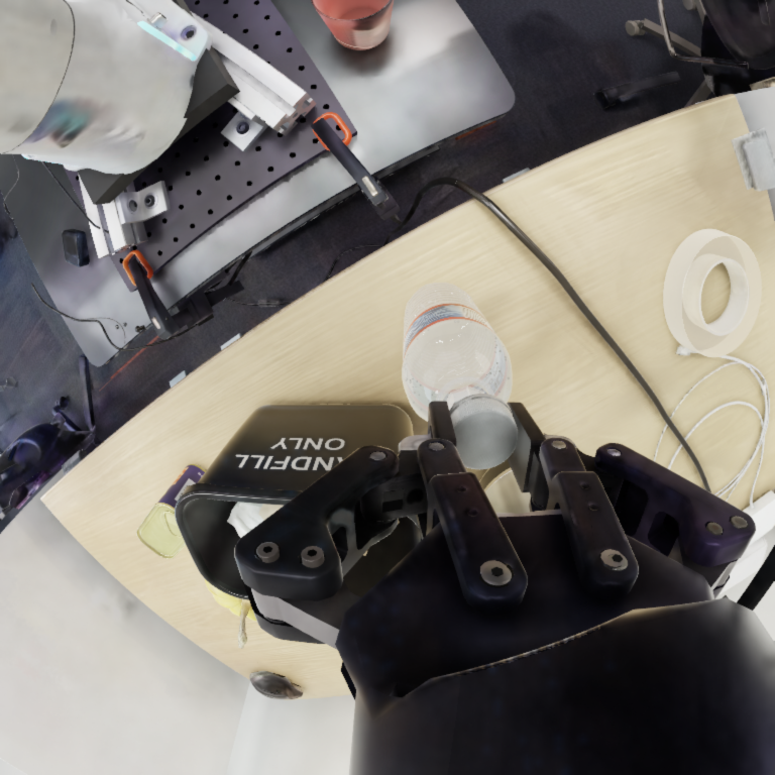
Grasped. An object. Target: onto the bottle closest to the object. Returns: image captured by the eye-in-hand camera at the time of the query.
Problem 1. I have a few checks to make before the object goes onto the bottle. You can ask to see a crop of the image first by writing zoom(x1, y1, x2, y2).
zoom(400, 280, 600, 480)
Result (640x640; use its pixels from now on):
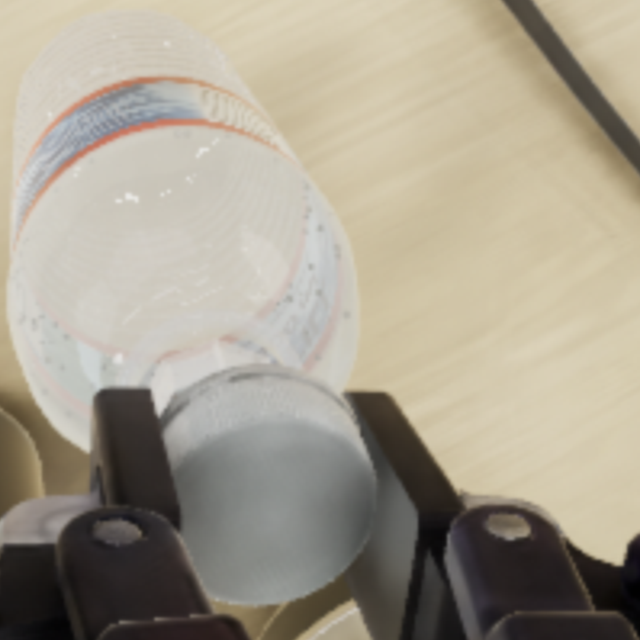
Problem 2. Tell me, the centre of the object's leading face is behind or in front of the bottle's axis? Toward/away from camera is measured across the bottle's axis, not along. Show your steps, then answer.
Leading end at (252,465), bottle at (220,433)
Gap along the axis ≈ 28.1 mm
Pushed straight on, it lands at (222,367)
Its miss has a component of 62.9 px toward the viewer
Scale that way ≈ 5.95 px/mm
Offset = 62.9 / 5.95 = 10.6 mm
Answer: in front
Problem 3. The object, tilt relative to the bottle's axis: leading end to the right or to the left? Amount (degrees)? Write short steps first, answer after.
Leading end at (252,465)
10 mm back along its center line: (266,506)
If it were straight, that would be at (265,507)
The difference has a component of 0.6 px to the right
At about 8.35 px/mm, that's 0.6 / 8.35 = 0.1 mm
Its back end leans asin(0.1 / 10) = 1° that way, so its leading end points to the left
Answer: left, 1°
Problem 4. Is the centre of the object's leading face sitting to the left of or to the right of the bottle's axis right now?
right
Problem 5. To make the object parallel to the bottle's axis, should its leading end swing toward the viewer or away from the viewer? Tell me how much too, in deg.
0°
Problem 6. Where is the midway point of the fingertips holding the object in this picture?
(239,454)
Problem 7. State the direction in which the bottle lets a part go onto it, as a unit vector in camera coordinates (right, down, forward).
[0.04, -0.42, 0.91]
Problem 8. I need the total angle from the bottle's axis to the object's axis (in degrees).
0°
